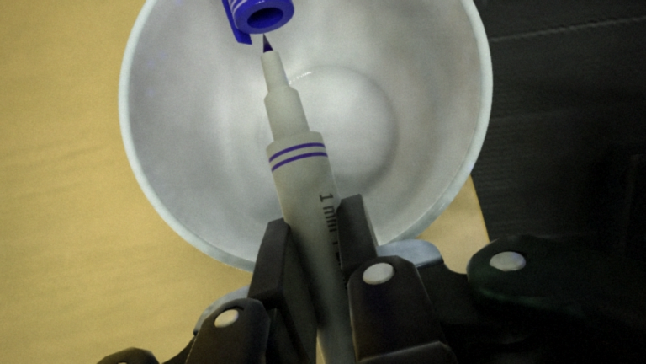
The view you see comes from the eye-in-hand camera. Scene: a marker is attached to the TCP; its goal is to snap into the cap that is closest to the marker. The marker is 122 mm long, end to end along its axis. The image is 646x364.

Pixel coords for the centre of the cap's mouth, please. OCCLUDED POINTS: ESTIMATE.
(265, 18)
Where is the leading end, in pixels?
(262, 31)
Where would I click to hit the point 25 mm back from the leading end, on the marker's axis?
(284, 110)
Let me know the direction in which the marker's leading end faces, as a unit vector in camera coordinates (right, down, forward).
[-0.27, -0.94, 0.20]
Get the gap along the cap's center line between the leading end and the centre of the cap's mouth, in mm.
4.7
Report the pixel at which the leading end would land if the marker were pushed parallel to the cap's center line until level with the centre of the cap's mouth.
(258, 16)
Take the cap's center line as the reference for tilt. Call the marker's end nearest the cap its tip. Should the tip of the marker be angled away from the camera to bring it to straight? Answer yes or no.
no
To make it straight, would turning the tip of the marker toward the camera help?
Yes
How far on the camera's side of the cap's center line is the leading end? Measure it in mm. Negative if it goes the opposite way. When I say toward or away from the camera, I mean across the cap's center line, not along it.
+1.9
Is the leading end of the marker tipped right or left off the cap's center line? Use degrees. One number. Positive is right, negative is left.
+1
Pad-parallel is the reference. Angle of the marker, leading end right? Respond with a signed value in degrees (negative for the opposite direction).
0
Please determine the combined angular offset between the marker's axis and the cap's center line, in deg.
6
